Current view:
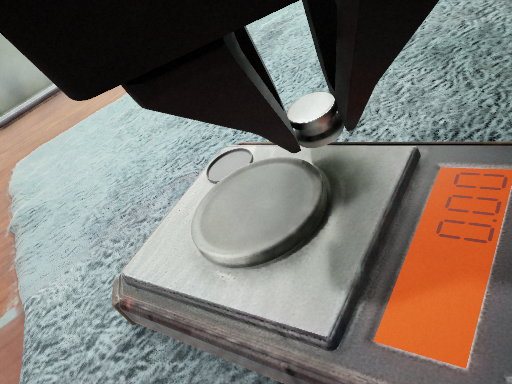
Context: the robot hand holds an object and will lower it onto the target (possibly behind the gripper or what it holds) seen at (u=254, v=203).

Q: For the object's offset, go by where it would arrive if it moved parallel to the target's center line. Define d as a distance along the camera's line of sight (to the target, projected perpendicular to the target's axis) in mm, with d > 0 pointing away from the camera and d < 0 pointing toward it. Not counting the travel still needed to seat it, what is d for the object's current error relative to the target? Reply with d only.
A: 16

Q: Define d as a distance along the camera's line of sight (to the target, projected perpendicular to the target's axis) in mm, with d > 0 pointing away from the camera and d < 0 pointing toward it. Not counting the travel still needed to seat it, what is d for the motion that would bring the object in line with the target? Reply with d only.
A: -16

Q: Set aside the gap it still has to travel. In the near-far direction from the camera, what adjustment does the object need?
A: Move it nearer the camera.

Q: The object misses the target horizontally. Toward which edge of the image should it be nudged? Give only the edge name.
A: left

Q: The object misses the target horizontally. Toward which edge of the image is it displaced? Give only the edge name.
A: right

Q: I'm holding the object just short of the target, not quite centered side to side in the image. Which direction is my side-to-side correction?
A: Leftward.

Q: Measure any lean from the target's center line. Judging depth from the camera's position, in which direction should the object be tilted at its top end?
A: Away from the camera's position

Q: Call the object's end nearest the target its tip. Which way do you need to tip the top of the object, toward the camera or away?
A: away

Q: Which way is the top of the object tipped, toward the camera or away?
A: toward
